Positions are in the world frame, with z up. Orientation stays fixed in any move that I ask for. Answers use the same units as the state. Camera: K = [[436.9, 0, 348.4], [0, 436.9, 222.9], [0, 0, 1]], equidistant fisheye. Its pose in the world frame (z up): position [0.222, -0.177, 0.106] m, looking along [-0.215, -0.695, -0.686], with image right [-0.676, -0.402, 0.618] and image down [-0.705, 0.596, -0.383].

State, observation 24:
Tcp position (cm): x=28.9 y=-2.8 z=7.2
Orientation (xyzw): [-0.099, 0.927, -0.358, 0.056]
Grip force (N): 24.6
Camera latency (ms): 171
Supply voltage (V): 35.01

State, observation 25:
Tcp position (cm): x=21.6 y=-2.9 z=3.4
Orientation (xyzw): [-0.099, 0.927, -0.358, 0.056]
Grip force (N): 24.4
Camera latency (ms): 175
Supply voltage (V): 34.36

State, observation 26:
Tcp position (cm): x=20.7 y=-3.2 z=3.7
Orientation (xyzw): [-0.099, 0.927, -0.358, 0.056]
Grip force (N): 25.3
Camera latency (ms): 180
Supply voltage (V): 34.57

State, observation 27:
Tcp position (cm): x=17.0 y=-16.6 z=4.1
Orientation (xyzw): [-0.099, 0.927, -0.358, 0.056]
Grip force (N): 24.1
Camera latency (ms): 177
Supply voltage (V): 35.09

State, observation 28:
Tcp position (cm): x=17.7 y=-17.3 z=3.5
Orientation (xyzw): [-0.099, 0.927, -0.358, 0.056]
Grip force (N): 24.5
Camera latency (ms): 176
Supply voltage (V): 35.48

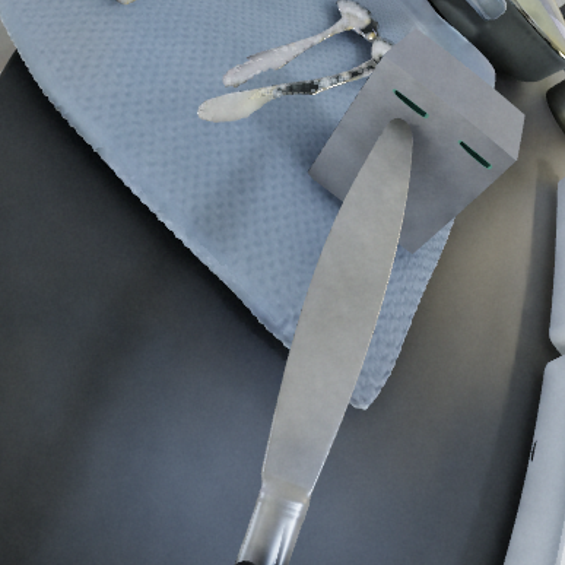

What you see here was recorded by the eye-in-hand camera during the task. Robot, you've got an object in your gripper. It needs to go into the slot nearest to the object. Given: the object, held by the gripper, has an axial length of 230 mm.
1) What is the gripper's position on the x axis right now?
17.7 cm
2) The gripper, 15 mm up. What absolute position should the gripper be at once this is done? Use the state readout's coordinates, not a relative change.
x=17.7 y=-17.3 z=5.0
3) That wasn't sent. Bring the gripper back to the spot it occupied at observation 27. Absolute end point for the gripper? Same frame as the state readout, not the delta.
x=17.0 y=-16.6 z=4.1
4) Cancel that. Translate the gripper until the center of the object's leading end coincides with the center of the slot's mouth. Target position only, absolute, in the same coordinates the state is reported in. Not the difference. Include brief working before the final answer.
Now at x=17.7 y=-17.3 z=3.5
Move by x=0.3 y=-0.3 z=0.5
x: 17.7 + 0.3 = 18.0
y: -17.3 - 0.3 = -17.6
z: 3.5 + 0.5 = 4.0
Answer: x=18.0 y=-17.6 z=4.0
